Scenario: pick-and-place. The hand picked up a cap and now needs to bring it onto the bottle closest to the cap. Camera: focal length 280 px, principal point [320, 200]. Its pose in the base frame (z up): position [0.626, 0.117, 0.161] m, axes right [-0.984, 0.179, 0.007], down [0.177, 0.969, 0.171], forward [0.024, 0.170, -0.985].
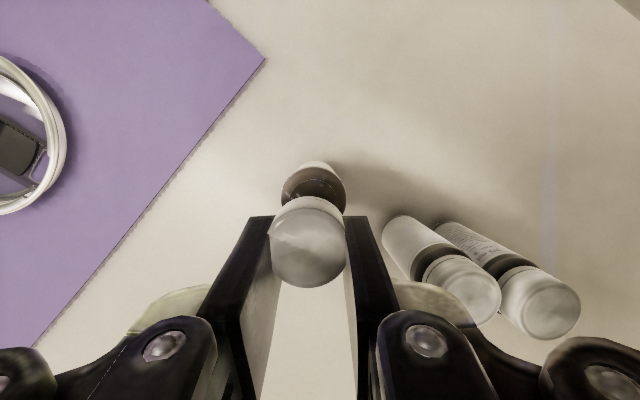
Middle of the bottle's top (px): [313, 205]
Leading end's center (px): [309, 232]
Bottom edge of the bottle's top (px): [313, 228]
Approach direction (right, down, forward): [-0.01, -0.17, 0.99]
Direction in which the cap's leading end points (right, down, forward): [0.01, -0.22, 0.98]
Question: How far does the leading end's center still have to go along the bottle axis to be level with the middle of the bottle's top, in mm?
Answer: Can't tell exactly from nearly end-on: about 8 to 19 mm. A look from the side would help.
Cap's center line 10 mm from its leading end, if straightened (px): [308, 243]
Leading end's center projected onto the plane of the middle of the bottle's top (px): [310, 221]
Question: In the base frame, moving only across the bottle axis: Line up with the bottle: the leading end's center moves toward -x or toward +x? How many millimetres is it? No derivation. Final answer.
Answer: -x, 2 mm
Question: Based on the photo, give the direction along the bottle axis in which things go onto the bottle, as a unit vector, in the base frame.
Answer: [0.00, 0.00, -1.00]
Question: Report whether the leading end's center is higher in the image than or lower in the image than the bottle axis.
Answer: Lower
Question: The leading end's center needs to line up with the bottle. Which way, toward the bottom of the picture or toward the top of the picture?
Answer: Up
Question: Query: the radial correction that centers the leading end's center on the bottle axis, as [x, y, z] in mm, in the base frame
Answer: [-2.0, -5.3, 0.0]
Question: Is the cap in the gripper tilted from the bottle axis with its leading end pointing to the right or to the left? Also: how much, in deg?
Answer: Right, 1°
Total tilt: 3°
